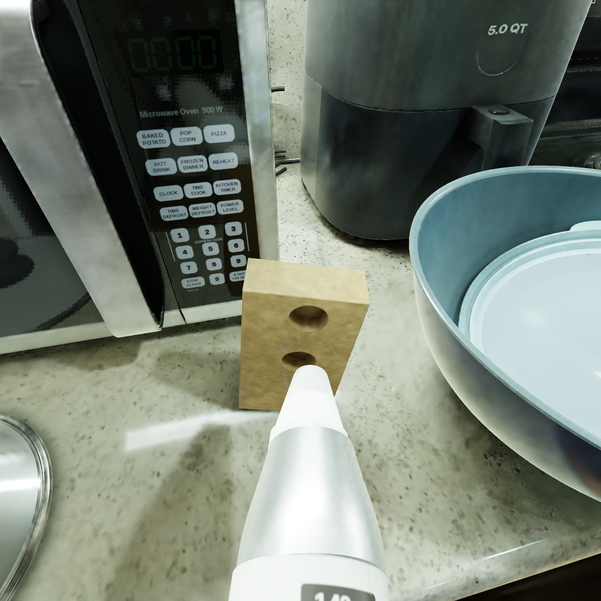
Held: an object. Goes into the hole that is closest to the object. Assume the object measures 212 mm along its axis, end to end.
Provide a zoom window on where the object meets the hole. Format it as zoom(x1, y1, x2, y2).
zoom(160, 290, 440, 570)
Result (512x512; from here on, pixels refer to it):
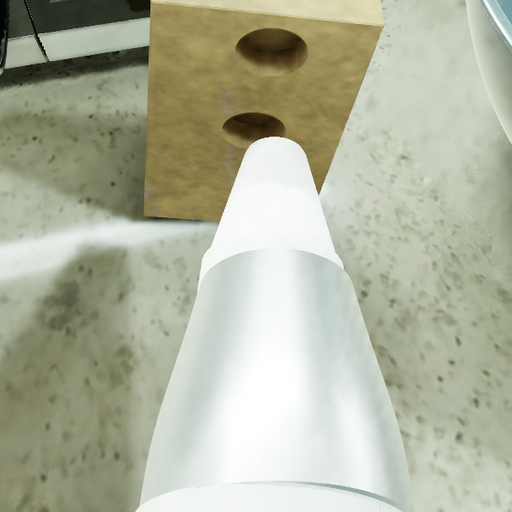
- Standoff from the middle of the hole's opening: 29.6 mm
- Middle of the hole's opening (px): (271, 52)

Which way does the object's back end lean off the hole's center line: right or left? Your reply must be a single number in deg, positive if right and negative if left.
-1

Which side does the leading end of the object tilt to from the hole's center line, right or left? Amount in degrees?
Right, 1°
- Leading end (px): (275, 151)
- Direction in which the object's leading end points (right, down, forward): [0.04, -0.62, 0.78]

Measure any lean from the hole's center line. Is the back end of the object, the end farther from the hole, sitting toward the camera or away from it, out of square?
Toward the camera

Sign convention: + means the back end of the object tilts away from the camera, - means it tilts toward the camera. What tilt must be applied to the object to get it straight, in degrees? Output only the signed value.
+6
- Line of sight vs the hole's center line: 47°
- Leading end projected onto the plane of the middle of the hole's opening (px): (274, 76)
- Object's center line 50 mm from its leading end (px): (272, 313)

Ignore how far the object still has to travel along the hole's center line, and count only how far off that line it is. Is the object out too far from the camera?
Yes

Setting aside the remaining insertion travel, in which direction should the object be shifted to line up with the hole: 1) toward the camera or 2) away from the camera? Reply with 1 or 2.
1
